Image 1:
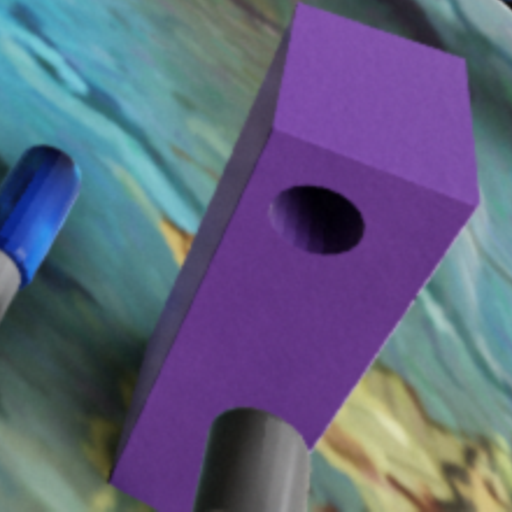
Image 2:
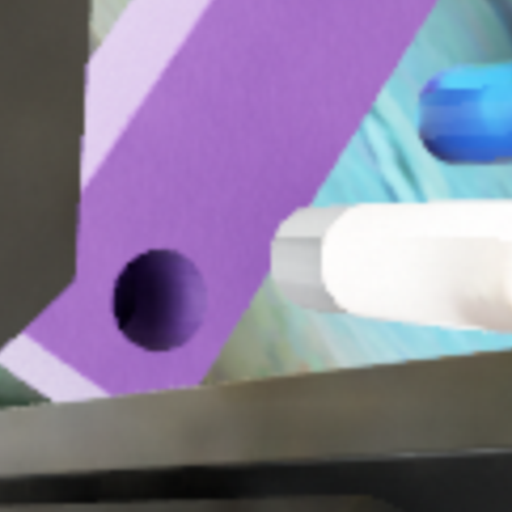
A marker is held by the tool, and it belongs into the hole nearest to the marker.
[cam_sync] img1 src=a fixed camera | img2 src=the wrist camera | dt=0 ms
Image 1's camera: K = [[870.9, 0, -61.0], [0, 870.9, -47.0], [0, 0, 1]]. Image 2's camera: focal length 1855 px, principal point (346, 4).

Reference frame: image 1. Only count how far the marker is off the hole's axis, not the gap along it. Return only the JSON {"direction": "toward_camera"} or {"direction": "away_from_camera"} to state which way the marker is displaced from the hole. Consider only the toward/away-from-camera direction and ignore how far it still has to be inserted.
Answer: {"direction": "away_from_camera"}
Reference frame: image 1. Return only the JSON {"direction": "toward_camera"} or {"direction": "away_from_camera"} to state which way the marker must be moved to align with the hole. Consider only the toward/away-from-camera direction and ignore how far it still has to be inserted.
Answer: {"direction": "toward_camera"}
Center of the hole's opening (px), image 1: (315, 220)
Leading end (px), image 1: (260, 433)
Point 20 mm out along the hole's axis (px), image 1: (303, 324)
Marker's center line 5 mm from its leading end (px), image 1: (255, 469)
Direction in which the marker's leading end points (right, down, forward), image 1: [0.42, -0.42, 0.80]
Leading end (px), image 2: (310, 257)
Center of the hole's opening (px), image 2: (160, 300)
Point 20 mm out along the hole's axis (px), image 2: (222, 304)
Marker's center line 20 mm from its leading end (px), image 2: (392, 261)
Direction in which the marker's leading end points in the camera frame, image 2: [-0.45, 0.10, 0.89]
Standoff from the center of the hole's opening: 32 mm
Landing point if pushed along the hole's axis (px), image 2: (201, 256)
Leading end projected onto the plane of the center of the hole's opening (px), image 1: (288, 250)
